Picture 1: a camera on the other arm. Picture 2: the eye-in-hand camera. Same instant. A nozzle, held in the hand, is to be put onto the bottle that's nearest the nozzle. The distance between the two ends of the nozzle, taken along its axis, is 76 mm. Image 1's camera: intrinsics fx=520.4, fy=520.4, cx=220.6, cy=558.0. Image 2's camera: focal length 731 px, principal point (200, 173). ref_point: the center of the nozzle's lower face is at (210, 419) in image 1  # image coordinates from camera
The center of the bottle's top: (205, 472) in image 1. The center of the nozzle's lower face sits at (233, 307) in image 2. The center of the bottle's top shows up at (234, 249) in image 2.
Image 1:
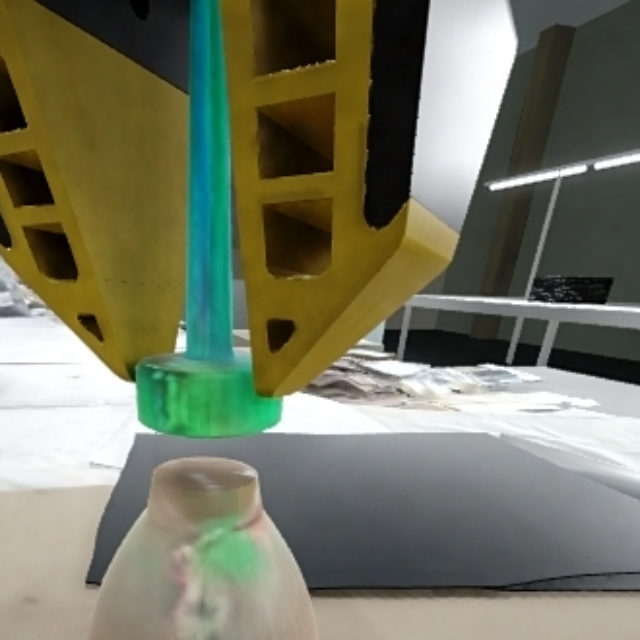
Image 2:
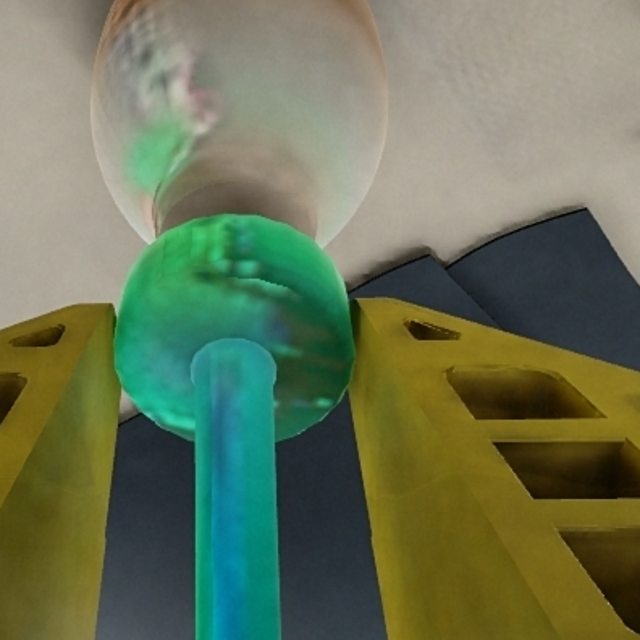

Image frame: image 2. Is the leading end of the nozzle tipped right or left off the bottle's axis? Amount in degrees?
left, 1 deg

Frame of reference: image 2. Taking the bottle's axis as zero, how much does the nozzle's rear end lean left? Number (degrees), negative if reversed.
-1

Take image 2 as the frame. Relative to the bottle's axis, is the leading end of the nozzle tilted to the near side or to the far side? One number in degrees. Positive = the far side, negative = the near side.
1

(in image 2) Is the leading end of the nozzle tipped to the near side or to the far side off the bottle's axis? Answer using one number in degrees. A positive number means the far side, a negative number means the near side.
1

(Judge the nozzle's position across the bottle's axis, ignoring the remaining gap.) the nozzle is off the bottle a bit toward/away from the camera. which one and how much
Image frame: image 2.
away, 1.6 mm

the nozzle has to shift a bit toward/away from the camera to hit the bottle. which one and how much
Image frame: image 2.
toward, 1.6 mm
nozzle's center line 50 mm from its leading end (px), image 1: (207, 133)
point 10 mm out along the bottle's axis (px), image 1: (205, 429)
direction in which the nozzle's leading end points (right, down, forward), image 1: [0.00, 0.87, 0.49]
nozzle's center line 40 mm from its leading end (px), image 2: (232, 575)
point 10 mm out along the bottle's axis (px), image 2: (233, 289)
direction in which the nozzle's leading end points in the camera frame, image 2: [0.04, -0.47, 0.88]
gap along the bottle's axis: 12.0 mm
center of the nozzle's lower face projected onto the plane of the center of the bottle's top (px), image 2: (234, 257)
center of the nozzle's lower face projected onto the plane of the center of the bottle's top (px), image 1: (209, 470)

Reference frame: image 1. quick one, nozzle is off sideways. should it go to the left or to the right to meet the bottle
to the left

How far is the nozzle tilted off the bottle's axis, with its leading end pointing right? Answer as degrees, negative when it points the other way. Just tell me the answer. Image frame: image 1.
1
